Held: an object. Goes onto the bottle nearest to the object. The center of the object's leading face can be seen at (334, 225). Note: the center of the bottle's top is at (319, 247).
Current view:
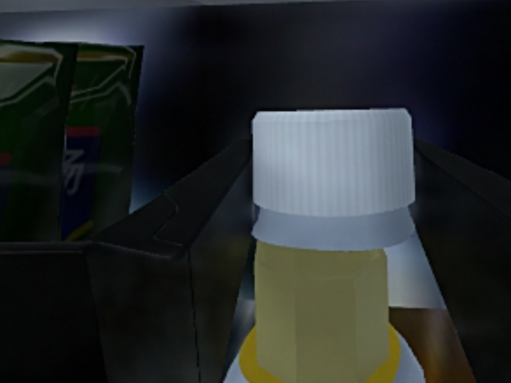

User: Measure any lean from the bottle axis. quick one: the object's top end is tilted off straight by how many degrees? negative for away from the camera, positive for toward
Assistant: -8°
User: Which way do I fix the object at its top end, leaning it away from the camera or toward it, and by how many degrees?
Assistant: Toward the camera, 8°
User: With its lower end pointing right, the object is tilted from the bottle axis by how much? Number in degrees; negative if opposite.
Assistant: 0
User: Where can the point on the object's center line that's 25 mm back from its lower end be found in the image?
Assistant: (330, 116)
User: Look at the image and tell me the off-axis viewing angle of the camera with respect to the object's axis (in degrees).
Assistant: 76°
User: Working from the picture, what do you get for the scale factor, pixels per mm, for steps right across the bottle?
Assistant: 4.3
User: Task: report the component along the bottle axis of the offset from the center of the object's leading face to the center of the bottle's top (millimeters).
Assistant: 5.2 mm
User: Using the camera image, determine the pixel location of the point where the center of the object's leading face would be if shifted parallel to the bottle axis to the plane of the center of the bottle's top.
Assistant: (334, 247)
